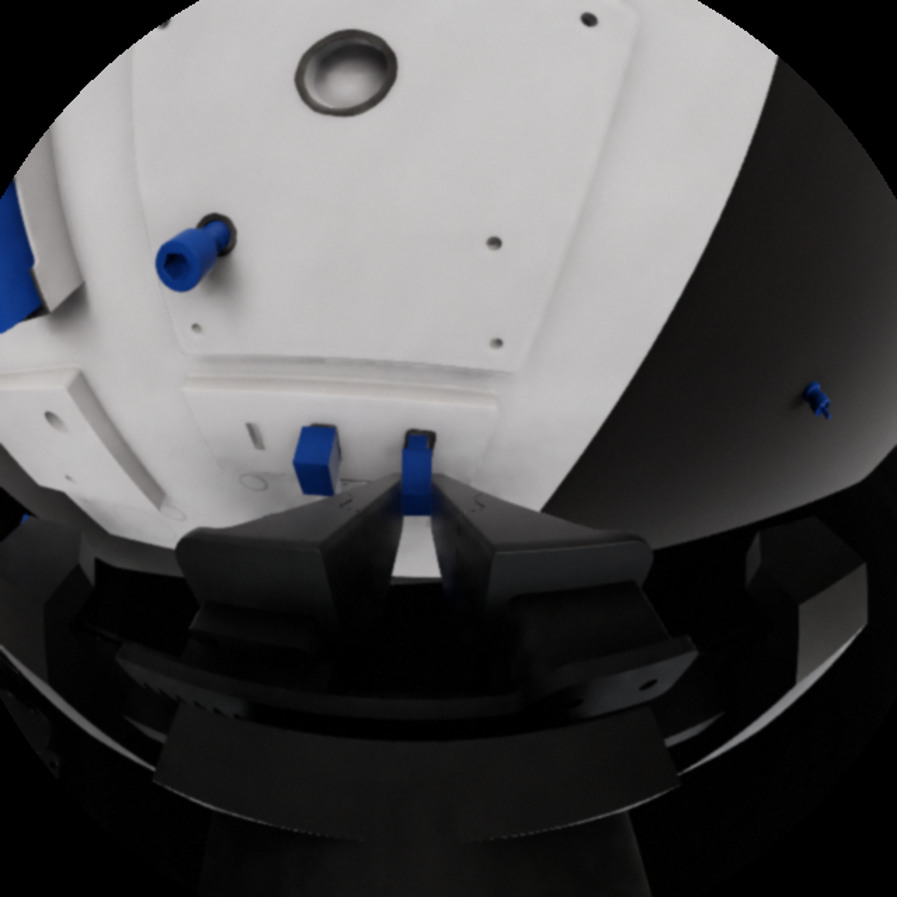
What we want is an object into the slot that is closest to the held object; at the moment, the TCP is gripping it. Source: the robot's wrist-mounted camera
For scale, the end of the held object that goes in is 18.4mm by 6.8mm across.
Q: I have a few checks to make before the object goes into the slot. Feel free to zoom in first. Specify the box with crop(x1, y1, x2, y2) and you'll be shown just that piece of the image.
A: crop(350, 410, 510, 570)
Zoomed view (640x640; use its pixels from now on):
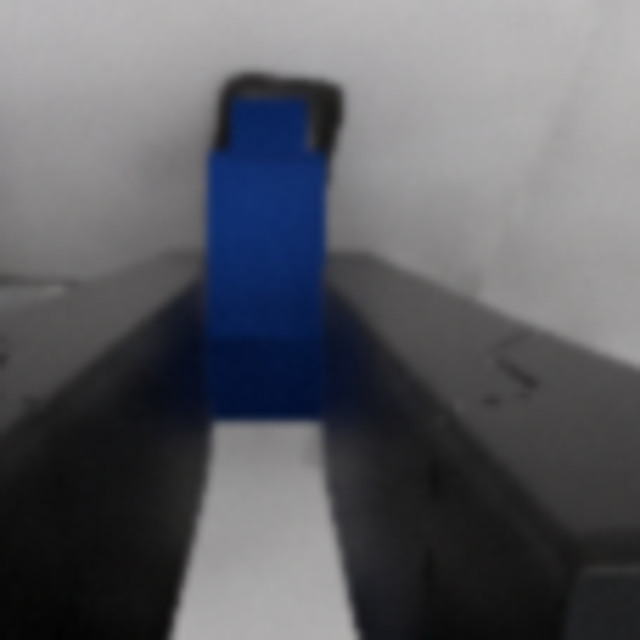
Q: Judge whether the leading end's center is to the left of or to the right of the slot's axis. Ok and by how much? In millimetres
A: Left, 0.3 mm
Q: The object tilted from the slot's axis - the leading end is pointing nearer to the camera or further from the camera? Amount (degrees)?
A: Further, 16°
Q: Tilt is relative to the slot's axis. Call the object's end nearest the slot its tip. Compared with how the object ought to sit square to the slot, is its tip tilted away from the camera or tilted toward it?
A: Away from the camera
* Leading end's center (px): (270,179)
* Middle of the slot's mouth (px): (273,157)
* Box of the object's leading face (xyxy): [232, 98, 307, 254]
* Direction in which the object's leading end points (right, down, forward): [-0.05, -0.59, 0.81]
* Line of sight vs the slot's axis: 52°
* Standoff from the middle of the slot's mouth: 2.6 mm
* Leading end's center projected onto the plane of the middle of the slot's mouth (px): (270,158)
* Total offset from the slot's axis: 0.3 mm
